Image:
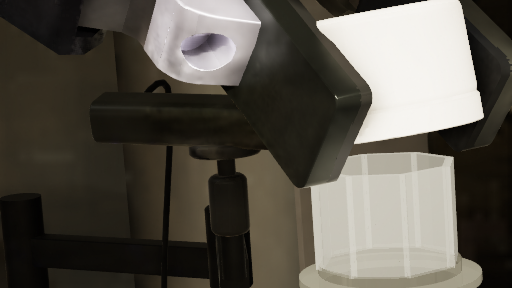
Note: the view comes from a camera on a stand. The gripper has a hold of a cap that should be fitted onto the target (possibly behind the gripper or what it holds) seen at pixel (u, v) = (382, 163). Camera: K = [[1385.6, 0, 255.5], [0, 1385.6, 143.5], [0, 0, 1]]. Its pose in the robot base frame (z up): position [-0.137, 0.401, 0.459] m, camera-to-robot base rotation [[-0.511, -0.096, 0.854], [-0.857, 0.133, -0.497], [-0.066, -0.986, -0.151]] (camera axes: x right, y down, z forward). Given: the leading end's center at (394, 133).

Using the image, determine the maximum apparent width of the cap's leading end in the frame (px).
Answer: 180

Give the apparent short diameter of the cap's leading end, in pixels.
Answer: 10

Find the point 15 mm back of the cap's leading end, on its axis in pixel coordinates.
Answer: (379, 49)

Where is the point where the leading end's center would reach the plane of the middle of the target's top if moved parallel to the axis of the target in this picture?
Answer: (395, 165)

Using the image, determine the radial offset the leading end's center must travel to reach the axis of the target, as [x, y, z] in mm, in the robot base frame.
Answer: [3.4, 0.5, 0.0]

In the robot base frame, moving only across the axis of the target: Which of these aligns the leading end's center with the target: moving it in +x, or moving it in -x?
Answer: +x

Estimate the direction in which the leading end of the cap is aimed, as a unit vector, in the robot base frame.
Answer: [-0.15, -0.04, -0.99]

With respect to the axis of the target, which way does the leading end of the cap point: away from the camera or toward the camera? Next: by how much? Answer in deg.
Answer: 5.6° toward

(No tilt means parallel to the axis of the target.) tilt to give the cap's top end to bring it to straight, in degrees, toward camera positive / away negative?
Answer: +5.6°

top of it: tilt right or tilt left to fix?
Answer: right

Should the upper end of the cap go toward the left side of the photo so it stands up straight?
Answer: No
